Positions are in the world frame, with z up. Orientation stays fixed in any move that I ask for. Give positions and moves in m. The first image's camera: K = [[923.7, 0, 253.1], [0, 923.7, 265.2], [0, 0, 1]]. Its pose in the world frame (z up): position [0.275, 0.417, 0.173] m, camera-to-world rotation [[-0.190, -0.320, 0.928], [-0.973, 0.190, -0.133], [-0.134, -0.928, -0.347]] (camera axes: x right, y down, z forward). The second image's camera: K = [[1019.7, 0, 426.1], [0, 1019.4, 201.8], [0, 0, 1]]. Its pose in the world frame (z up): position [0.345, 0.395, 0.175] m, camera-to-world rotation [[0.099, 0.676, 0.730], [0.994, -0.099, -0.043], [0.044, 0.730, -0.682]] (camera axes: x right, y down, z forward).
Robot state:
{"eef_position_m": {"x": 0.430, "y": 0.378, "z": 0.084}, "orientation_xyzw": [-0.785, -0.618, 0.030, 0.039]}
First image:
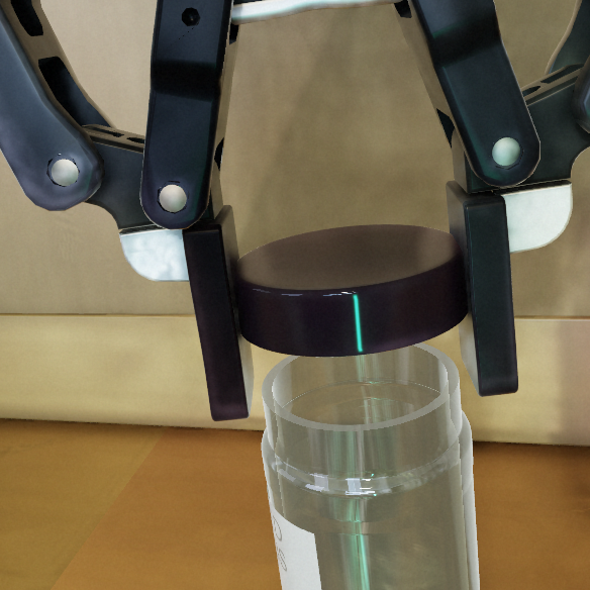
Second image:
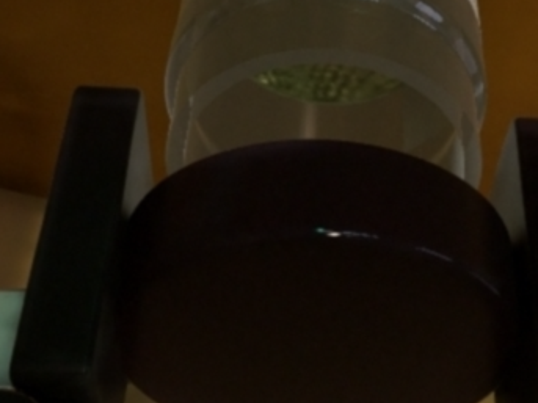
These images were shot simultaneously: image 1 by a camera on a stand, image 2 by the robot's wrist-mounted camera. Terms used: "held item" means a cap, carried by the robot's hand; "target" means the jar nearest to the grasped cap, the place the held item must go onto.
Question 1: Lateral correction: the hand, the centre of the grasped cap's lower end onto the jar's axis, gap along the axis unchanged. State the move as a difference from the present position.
{"x": -0.002, "y": 0.001, "z": 0.000}
